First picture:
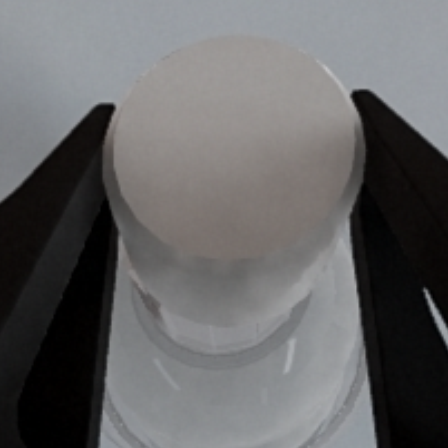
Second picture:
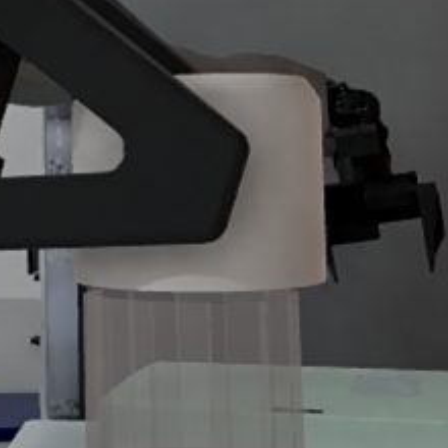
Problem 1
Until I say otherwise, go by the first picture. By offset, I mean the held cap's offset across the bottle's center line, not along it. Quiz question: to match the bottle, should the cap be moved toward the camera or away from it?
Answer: Toward it
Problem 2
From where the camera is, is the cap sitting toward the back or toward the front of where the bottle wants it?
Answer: back
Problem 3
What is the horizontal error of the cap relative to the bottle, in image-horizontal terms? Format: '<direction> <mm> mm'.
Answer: right 2.9 mm
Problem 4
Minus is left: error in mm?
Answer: 2.9 mm
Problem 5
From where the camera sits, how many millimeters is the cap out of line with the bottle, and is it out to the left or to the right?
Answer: 2.9 mm, to the right
